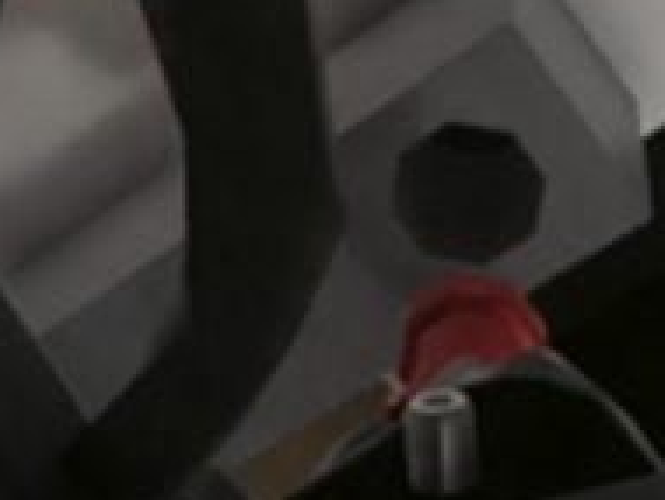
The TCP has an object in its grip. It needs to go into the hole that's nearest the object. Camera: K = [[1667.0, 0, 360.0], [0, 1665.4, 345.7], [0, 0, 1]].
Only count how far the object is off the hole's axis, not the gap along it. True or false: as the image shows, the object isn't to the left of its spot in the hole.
True
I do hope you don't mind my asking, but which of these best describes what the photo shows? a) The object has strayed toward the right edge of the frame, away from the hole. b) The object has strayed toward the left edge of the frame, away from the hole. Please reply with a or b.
a
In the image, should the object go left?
Yes
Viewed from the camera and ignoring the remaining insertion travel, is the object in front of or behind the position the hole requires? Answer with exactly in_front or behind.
behind
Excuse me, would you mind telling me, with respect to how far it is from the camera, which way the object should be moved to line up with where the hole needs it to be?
Nearer the camera
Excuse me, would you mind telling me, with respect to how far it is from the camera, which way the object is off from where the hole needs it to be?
Too far from the camera
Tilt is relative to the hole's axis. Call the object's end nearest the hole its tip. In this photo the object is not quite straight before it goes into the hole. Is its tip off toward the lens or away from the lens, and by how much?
Away from the lens, 11°
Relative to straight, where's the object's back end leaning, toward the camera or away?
It's leaning toward the camera.
